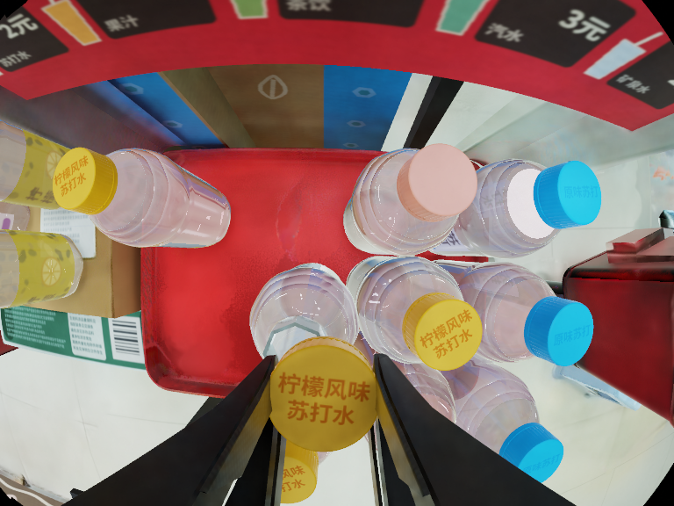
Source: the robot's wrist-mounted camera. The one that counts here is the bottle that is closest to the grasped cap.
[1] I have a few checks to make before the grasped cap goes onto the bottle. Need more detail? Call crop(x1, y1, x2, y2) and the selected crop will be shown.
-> crop(200, 240, 430, 470)
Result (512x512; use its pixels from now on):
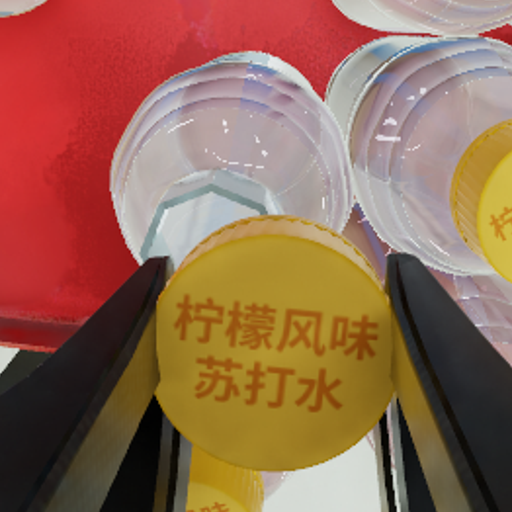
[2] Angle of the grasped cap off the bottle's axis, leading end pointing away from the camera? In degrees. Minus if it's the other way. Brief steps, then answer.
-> If it were straight, the grasped cap would be seen about 23° from end-on
It's seen about 13° from end-on
Its back end leans 23 - 13 = 10° nearer to the camera, so its leading end points further from the camera
Answer: 10
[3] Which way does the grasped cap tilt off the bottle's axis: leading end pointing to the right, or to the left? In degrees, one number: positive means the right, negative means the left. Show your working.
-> Leading end at (275, 323)
10 mm back along its center line: (274, 341)
If it were straight, that would be at (276, 353)
The difference has a component of 3.2 px to the left
At about 7.91 px/mm, that's 3.2 / 7.91 = 0.4 mm
Its back end leans asin(0.4 / 10) = 2° that way, so its leading end points to the right
Answer: 2
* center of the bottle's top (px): (212, 255)
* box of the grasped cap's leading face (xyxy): [164, 214, 388, 426]
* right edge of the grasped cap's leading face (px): (387, 336)
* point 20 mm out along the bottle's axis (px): (201, 294)
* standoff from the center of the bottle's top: 27.8 mm
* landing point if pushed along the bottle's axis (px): (275, 263)
